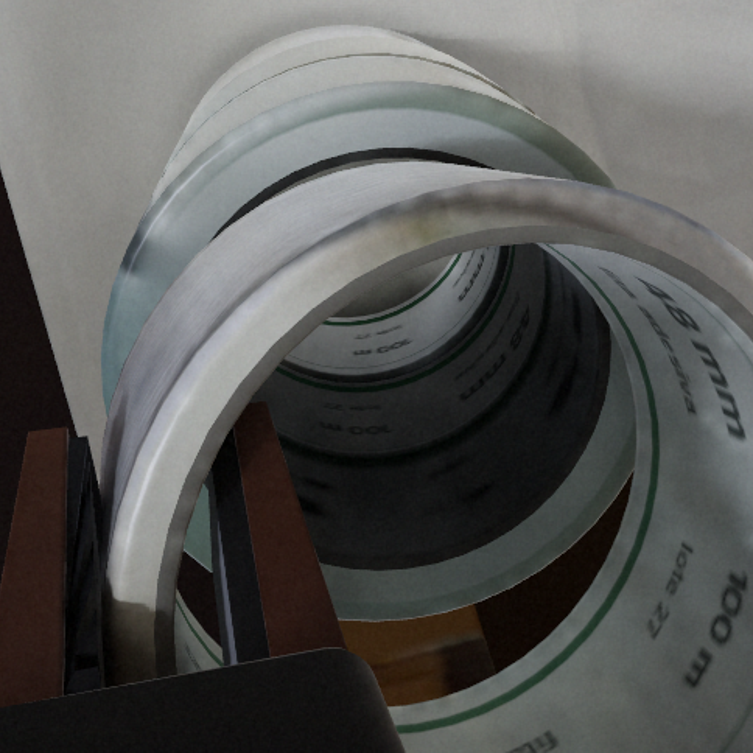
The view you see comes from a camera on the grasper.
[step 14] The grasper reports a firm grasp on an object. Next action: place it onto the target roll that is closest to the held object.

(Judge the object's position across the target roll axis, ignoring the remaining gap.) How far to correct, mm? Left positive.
-2 mm
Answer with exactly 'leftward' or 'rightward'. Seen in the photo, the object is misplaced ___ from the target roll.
leftward
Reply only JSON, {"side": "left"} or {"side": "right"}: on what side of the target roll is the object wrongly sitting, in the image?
{"side": "left"}
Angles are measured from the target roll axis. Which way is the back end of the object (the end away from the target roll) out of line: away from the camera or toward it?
Toward it
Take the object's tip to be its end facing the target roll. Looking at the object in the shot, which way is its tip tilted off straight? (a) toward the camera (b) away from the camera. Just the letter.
b
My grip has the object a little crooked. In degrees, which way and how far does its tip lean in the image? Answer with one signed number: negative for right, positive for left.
11°
